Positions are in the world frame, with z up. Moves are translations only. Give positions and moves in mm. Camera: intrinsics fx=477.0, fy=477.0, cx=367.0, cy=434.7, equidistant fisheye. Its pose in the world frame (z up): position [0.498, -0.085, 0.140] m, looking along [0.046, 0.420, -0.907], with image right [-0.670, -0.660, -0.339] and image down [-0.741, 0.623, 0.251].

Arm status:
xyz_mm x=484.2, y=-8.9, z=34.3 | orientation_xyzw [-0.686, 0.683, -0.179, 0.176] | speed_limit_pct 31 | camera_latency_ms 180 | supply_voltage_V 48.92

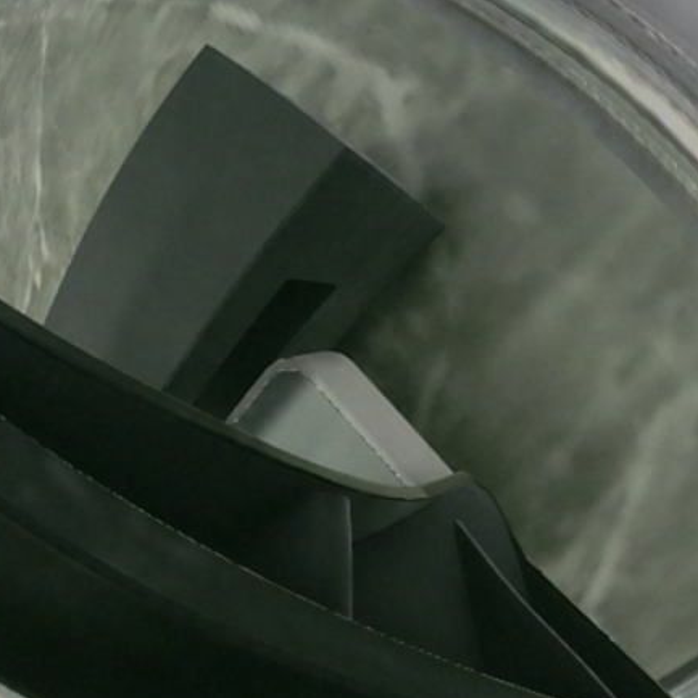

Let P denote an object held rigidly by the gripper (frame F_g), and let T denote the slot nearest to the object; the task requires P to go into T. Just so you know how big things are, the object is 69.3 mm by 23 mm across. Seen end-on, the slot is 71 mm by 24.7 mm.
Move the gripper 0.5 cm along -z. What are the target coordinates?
x=484.2, y=-8.9, z=29.3
